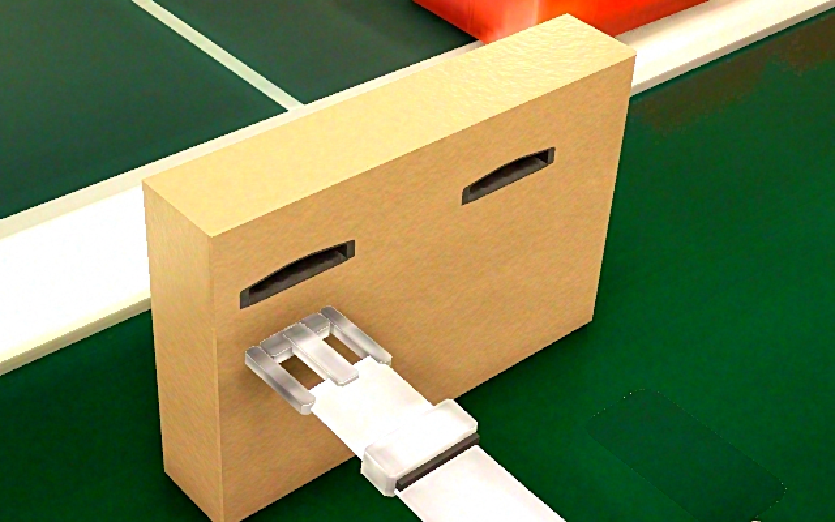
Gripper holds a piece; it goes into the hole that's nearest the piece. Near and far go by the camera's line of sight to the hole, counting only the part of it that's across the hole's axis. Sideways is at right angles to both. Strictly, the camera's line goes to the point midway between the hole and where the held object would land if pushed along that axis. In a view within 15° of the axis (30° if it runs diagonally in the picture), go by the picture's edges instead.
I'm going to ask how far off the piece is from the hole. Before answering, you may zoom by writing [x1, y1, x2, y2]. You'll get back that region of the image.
[100, 112, 510, 522]
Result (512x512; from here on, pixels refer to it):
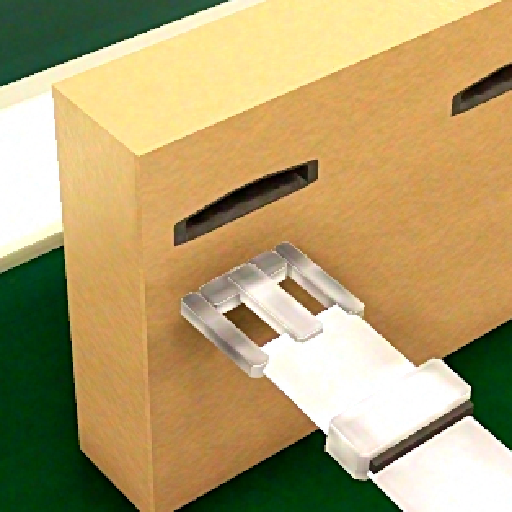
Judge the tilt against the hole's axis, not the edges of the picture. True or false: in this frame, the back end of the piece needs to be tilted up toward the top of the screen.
True
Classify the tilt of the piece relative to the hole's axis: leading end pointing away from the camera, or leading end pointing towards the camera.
Towards
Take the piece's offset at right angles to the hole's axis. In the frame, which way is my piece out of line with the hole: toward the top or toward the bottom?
bottom
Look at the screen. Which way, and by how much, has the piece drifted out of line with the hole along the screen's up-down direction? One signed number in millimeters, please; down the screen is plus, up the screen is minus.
+9 mm
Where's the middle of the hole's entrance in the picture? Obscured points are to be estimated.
(248, 198)
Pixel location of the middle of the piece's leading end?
(232, 270)
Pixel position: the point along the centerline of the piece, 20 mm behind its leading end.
(318, 350)
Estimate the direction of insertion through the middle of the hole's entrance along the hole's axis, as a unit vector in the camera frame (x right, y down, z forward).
[-0.66, -0.49, 0.58]
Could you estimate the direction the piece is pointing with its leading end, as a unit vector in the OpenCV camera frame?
[-0.65, -0.54, 0.54]
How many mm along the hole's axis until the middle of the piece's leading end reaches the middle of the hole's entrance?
3 mm
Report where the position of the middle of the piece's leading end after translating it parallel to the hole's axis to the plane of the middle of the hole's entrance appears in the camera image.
(217, 257)
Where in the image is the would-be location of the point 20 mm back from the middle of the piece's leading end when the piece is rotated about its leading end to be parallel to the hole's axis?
(319, 344)
